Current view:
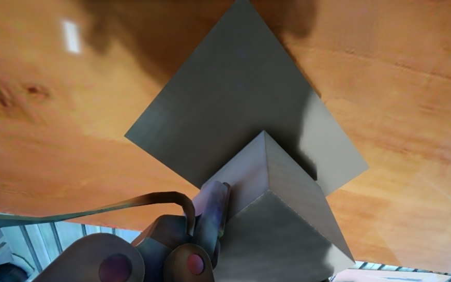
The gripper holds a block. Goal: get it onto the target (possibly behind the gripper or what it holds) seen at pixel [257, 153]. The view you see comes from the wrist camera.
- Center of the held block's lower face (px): (261, 186)
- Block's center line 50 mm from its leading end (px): (264, 247)
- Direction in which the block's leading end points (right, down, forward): [-0.01, -0.51, 0.86]
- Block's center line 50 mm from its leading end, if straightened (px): (269, 248)
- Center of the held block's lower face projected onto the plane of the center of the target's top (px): (261, 181)
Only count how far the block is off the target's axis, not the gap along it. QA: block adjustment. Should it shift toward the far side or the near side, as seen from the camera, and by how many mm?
Near side, 23.2 mm
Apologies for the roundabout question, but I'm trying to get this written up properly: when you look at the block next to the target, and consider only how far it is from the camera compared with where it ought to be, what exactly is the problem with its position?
It's too far from the camera
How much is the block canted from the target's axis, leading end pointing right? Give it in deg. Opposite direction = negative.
3
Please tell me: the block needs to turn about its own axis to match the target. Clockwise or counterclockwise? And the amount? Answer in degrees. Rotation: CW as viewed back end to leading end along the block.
Clockwise, 1 degree
